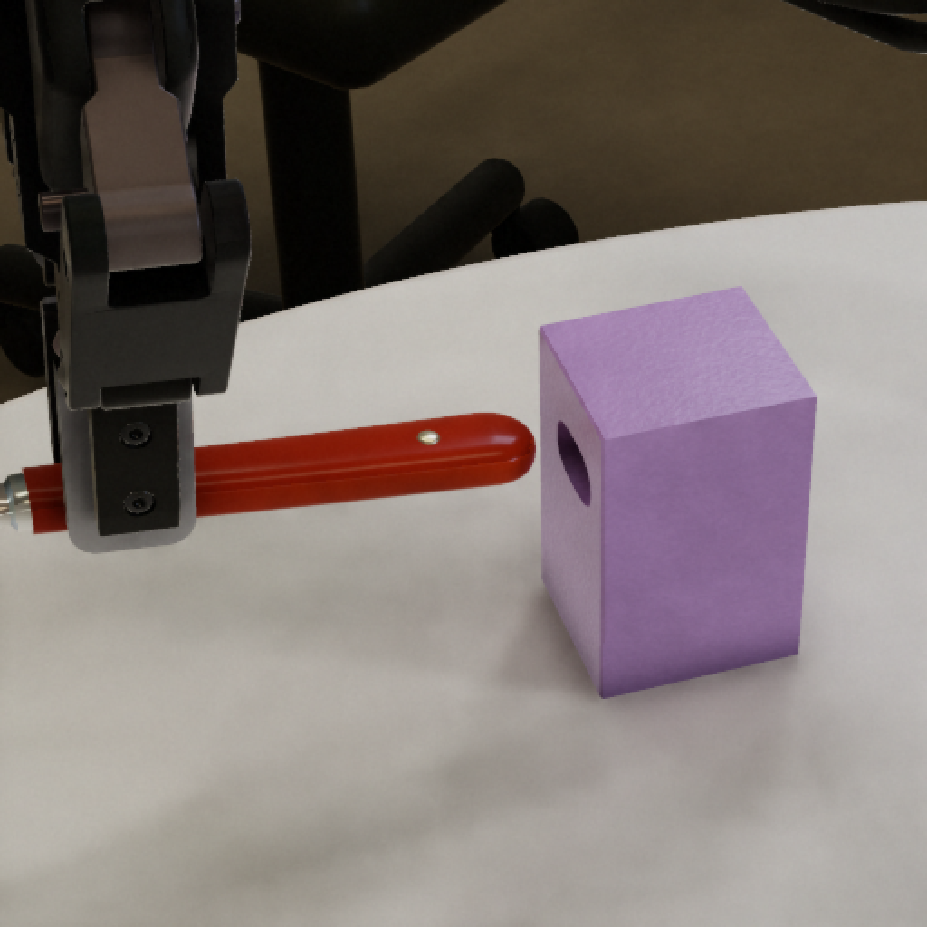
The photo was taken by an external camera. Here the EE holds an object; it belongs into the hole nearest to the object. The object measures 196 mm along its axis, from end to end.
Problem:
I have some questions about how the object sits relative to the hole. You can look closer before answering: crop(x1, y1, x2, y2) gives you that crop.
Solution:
crop(160, 200, 630, 670)
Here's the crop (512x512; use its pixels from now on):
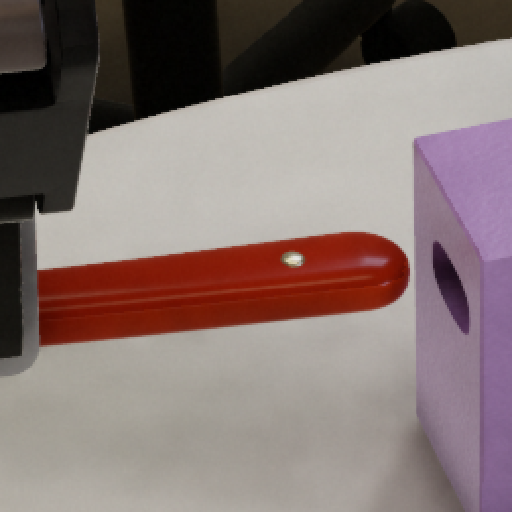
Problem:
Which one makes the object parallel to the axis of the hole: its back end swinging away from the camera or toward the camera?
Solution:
away
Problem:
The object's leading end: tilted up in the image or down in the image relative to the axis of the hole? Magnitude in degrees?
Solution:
3° down
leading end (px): [407, 264]
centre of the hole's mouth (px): [450, 287]
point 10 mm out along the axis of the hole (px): [394, 299]
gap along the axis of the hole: 0.7 cm
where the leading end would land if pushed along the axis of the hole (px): [447, 256]
